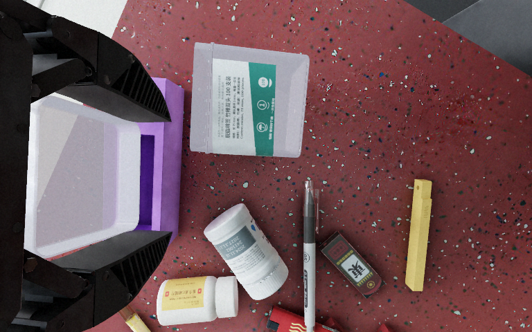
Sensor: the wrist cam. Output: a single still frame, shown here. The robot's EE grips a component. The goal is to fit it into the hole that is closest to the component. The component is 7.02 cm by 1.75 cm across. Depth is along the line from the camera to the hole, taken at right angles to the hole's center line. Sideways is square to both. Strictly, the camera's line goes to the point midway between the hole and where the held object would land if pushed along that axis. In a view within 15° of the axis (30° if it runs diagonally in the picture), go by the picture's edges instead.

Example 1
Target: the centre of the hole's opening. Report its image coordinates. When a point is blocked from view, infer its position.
[136, 186]
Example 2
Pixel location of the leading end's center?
[128, 175]
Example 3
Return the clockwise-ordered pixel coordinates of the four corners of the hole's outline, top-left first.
[121, 132], [154, 135], [151, 238], [119, 235]
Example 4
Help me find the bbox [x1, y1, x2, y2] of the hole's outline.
[119, 132, 154, 238]
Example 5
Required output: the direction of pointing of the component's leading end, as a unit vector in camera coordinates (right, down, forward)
[0.13, 0.04, 0.99]
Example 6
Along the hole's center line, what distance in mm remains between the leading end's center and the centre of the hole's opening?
12 mm
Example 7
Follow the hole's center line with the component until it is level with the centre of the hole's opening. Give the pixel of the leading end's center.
[136, 173]
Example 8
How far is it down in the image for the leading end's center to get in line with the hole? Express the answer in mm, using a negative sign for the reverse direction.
9
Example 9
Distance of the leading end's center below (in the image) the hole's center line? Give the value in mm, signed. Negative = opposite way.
-9
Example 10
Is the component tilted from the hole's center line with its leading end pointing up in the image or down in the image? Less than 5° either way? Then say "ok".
down
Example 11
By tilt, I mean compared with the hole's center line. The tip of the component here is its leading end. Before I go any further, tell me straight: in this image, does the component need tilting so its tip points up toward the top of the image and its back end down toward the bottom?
Yes
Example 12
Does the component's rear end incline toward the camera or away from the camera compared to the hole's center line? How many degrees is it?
away, 5°
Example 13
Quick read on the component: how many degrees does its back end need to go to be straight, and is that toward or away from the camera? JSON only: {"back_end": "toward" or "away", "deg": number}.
{"back_end": "toward", "deg": 5}
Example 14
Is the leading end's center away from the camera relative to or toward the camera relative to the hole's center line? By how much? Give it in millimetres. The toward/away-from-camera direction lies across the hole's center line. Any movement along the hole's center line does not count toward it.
toward, 4 mm
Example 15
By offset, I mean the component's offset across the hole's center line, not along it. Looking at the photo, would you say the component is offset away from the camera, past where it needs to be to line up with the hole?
No
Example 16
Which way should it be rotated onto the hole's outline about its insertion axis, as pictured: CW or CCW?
CW
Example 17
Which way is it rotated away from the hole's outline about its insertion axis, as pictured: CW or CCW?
CCW
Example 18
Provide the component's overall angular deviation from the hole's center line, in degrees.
13°
